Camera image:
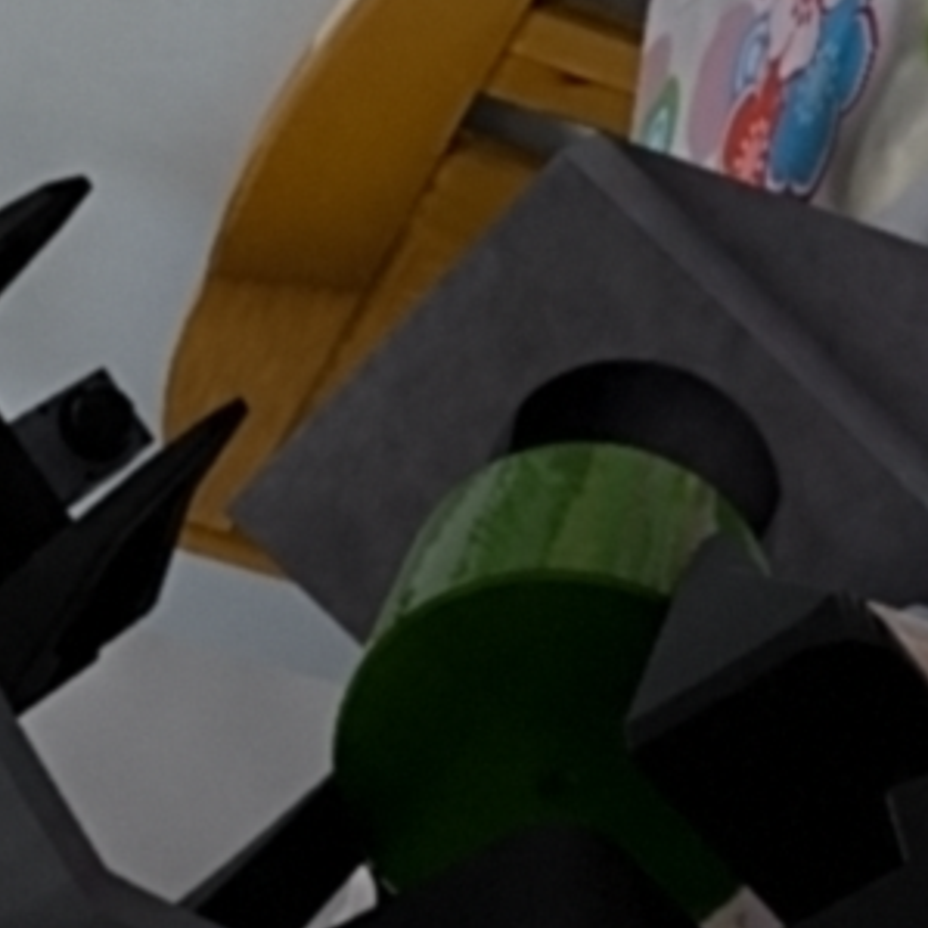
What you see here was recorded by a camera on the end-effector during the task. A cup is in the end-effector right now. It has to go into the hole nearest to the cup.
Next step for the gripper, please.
Swing the cup's back end 4° to the left, pivoting on its leading end. Move the cup 2.3 mm further from the camera. Then guide it straight in.
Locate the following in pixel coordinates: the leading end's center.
(586, 622)
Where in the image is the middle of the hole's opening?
(630, 506)
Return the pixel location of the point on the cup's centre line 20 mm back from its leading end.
(574, 685)
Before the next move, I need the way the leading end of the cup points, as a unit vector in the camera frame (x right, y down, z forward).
[0.12, -0.17, 0.98]
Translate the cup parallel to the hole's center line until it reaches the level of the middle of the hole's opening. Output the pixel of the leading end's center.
(635, 494)
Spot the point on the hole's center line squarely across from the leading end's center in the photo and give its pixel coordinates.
(580, 636)
